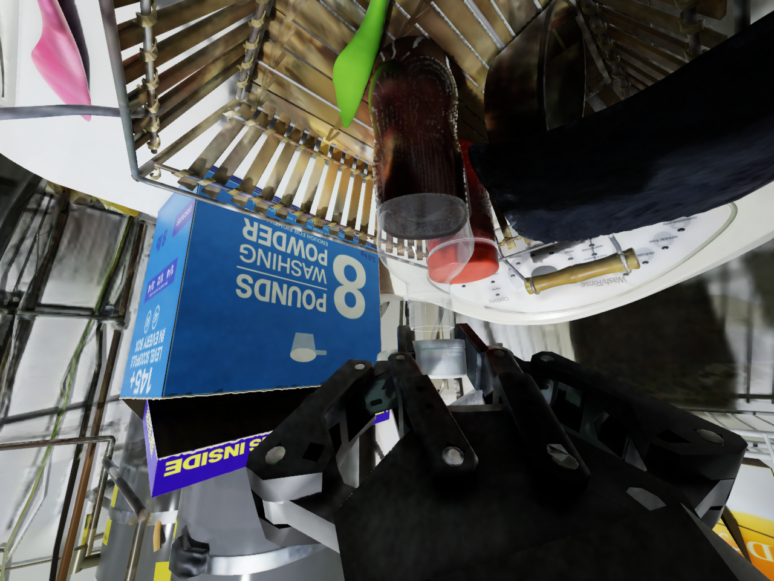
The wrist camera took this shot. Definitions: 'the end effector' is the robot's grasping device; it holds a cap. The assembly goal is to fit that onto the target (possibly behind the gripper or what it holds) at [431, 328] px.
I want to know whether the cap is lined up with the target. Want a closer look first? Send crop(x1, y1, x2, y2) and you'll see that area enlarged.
crop(400, 300, 500, 400)
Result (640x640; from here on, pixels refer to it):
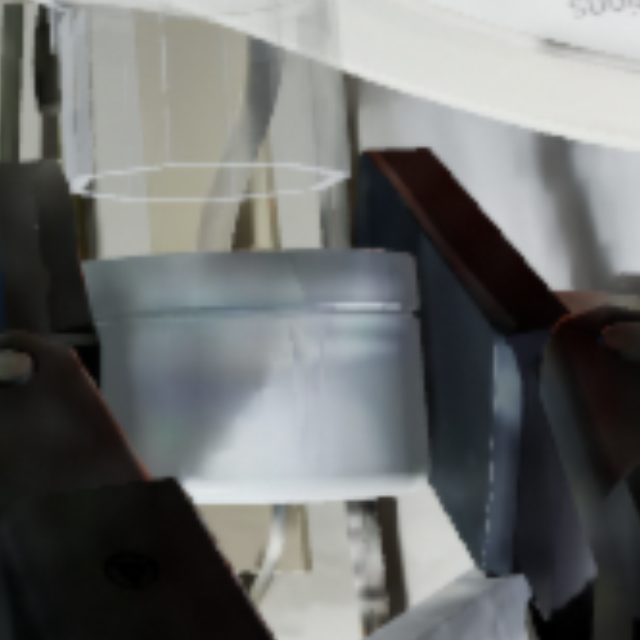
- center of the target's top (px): (202, 183)
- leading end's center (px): (234, 262)
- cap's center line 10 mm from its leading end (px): (242, 379)
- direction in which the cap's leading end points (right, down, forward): [-0.02, -0.97, 0.26]
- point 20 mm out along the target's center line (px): (216, 408)
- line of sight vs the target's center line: 82°
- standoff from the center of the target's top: 0.0076 m
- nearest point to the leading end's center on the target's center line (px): (207, 267)
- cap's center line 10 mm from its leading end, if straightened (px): (242, 379)
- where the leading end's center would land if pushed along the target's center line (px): (229, 177)
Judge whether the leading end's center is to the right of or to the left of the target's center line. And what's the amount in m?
0.0024 m right
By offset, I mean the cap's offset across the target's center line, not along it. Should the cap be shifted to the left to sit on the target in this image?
Yes
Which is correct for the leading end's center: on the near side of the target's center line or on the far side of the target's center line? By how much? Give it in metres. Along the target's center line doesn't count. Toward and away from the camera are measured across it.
Can't tell exactly from this view: probably between 0.0130 m to the near side and 0.0010 m to the near side. I'd look again from closer, or from another side.
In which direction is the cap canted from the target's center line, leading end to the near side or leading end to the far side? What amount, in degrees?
1° to the near side
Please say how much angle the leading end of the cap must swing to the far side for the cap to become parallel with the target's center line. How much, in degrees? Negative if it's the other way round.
1
